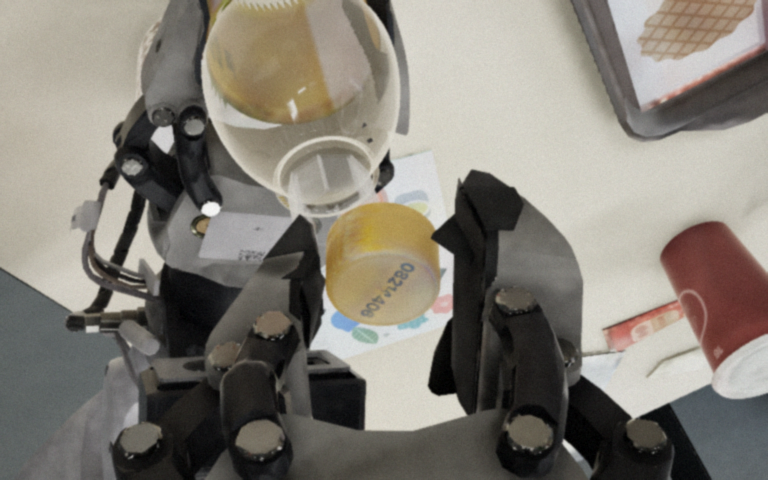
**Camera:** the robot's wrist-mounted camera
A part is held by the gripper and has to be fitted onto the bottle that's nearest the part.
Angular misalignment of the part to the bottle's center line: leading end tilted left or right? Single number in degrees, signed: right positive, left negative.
12
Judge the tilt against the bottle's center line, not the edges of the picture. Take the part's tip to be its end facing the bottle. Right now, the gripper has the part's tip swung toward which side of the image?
Right
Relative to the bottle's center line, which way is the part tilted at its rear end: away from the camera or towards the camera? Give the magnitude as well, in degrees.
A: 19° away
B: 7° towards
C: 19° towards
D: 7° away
B
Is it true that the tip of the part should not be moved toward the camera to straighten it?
No
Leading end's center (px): (382, 243)
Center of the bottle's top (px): (336, 218)
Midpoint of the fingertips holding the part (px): (382, 243)
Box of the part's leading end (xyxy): [326, 201, 438, 281]
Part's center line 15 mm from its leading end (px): (383, 285)
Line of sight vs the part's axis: 44°
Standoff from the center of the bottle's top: 12.6 mm
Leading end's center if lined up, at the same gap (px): (346, 253)
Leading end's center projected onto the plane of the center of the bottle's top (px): (371, 208)
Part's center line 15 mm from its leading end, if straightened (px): (396, 287)
